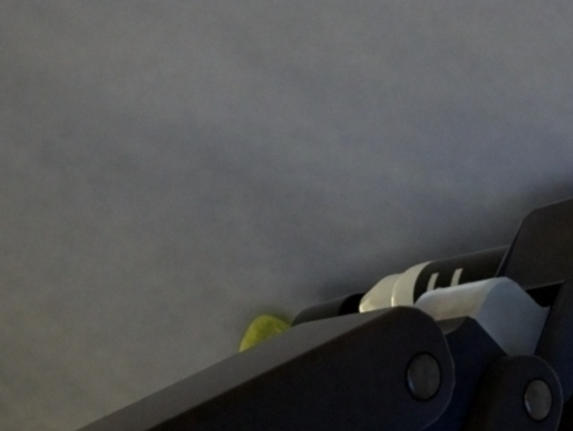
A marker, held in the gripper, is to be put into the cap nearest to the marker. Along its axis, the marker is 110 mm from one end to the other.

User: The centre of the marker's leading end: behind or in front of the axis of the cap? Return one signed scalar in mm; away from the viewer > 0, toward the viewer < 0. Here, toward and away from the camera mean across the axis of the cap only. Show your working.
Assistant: Leading end at (373, 308), cap at (363, 323)
Gap along the axis ≈ 2.3 mm
Pushed straight in, it lands at (368, 310)
Its miss has a component of 8.6 px away from the viewer
Scale that way ≈ 3.44 px/mm
Offset = 8.6 / 3.44 = 2.5 mm
=> 2.5
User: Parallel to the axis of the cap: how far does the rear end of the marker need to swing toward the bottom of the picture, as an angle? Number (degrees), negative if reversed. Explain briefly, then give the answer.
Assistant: Leading end at (373, 308)
10 mm back along its center line: (396, 305)
If it were straight, that would be at (395, 299)
The difference has a component of 5.7 px toward the bottom of the picture
At about 4.31 px/mm, that's 5.7 / 4.31 = 1.3 mm
Its rear end leans asin(1.3 / 10) = 7° that way, so its leading end points toward the top of the picture
=> -7
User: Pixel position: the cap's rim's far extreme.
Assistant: (387, 314)
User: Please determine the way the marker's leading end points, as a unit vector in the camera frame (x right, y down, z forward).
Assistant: [-0.61, 0.23, 0.76]
